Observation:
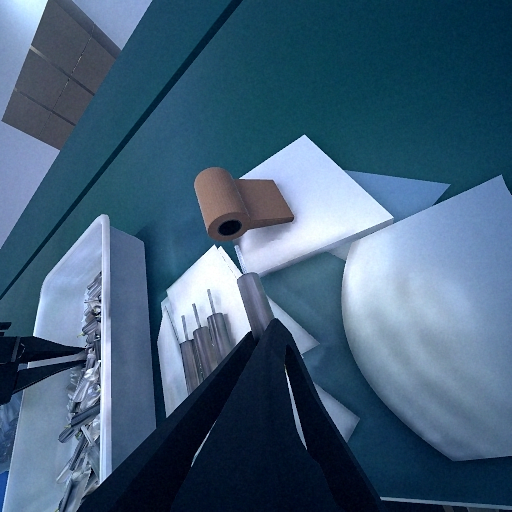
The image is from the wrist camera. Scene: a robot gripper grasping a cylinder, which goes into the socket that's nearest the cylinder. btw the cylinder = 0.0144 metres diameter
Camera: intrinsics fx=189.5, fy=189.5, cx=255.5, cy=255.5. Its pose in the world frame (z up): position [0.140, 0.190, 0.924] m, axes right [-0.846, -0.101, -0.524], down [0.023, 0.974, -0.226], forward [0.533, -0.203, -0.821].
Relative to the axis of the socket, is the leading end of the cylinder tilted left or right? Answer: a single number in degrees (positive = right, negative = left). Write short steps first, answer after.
Leading end at [236, 246]
50 mm back along its center line: [259, 313]
If it were straight, that would be at [261, 314]
The difference has a component of 1.1 px left
At about 1.73 px/mm, that's 1.1 / 1.73 = 0.6 mm
Its tail end leans asin(0.6 / 50) = 1° that way, so its leading end points right
Final answer: 1
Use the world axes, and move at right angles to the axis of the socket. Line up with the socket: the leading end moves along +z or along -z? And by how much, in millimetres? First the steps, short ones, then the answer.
Move right ≈ 0.0 mm, along [-0.76, -0.44, -0.48]
Move farther from the camera ≈ -2.2 mm, along [0.41, 0.24, -0.88]
z: 0.0 × -0.48 + -2.2 × -0.88 = 1.9 mm
Final answer: +z, 1.9 mm
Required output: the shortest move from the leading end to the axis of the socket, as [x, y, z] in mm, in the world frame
[-0.9, -0.5, 1.9]
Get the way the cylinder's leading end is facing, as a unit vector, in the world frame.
[0.53, -0.85, -0.08]
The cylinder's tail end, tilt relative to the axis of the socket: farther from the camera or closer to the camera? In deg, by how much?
closer, 5 degrees
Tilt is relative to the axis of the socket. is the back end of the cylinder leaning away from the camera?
no
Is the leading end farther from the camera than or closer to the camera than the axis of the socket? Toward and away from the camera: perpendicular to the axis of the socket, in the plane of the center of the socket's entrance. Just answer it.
farther
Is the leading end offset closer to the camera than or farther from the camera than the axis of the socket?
farther
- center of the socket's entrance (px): [229, 228]
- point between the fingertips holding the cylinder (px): [269, 332]
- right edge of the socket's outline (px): [240, 224]
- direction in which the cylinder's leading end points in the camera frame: [-0.32, -0.79, 0.52]
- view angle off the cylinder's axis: 54 degrees
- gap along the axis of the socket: 15.2 mm
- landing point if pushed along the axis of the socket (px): [230, 229]
